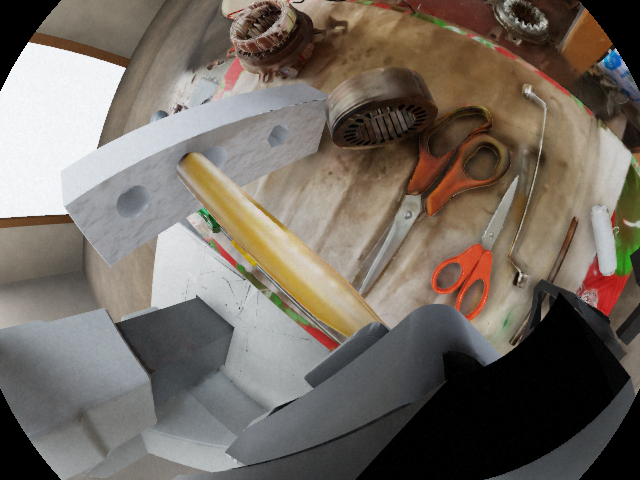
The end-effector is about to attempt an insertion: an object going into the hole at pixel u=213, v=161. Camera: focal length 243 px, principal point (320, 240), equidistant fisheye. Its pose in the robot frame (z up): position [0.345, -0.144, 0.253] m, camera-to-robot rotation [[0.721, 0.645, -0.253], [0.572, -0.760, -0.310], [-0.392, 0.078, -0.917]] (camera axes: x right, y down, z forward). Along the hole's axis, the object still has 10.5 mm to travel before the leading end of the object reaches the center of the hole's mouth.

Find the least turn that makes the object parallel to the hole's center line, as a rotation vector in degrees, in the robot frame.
[0, -2, 0]

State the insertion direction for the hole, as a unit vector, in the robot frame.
[-1.00, 0.00, 0.00]

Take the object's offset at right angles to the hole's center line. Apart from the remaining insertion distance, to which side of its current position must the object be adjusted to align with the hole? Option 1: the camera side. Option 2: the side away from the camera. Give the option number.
2

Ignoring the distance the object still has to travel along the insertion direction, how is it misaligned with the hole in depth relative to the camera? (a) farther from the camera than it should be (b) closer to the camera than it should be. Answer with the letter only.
b

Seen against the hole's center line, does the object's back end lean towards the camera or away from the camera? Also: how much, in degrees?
Away, 1.3 degrees

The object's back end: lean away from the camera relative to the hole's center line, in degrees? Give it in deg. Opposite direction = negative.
1.3
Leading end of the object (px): (188, 164)
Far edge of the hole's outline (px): (220, 170)
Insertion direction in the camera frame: [-0.72, -0.65, 0.25]
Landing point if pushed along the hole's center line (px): (182, 156)
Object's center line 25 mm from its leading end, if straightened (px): (206, 184)
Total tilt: 1.6 degrees
